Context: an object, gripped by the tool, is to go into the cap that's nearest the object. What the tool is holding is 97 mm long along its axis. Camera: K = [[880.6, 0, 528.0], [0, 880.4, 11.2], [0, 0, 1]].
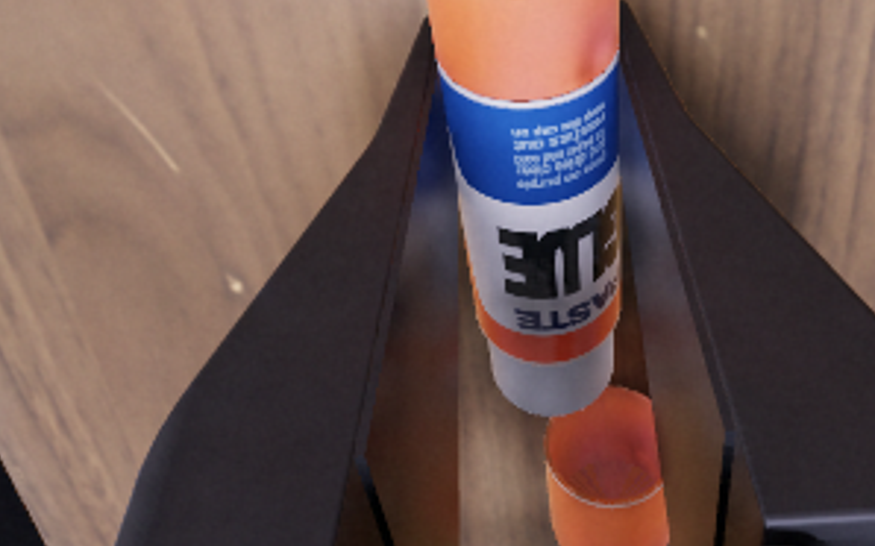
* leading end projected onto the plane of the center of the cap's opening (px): x=558, y=434
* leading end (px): x=552, y=358
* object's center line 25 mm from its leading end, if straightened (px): x=545, y=263
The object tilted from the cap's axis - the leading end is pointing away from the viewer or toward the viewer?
away
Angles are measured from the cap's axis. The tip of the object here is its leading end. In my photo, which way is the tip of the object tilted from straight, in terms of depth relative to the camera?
Away from the camera
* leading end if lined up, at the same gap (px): x=607, y=364
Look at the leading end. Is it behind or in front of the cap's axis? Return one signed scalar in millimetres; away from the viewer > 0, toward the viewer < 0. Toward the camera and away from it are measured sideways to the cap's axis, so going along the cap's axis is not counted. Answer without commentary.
1.9
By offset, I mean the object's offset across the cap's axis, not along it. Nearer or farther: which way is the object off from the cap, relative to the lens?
Farther
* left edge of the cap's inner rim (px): x=548, y=443
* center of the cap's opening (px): x=609, y=441
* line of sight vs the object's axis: 33°
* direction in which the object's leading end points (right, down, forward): [0.06, 0.81, 0.58]
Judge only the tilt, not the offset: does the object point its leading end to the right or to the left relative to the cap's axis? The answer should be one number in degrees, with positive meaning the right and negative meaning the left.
0
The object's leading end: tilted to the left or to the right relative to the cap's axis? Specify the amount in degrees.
0°
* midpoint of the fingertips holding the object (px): x=535, y=37
